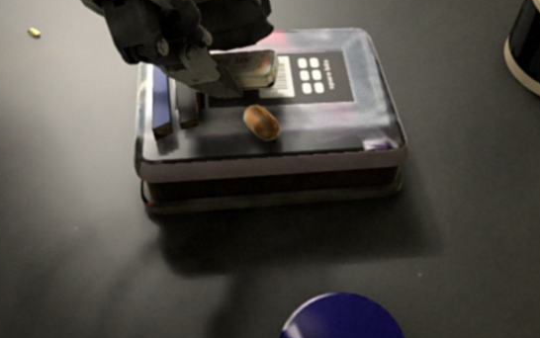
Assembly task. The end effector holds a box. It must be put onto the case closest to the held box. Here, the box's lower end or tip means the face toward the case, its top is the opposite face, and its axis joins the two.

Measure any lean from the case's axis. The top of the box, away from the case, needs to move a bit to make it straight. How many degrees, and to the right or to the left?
14° to the right

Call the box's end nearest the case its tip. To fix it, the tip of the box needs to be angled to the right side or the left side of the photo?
It needs to be angled to the left side.

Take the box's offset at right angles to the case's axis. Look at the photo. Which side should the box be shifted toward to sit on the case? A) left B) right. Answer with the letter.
B

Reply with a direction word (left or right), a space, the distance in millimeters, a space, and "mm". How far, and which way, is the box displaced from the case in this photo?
left 20 mm

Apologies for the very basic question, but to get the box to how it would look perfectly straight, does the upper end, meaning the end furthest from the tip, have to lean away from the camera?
No

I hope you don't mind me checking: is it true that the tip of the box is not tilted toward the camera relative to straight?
No

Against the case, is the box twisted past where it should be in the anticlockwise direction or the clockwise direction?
clockwise

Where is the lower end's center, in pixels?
(236, 77)

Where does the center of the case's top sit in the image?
(268, 87)

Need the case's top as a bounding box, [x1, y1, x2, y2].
[136, 26, 404, 163]

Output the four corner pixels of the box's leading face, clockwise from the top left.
(200, 65), (281, 60), (274, 89), (191, 93)

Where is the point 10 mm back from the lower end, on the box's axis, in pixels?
(231, 65)

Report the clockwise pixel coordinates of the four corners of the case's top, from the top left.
(144, 34), (375, 26), (404, 146), (136, 163)

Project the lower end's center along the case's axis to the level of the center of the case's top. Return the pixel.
(237, 86)

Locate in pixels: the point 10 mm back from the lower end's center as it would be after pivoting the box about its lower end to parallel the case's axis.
(235, 66)
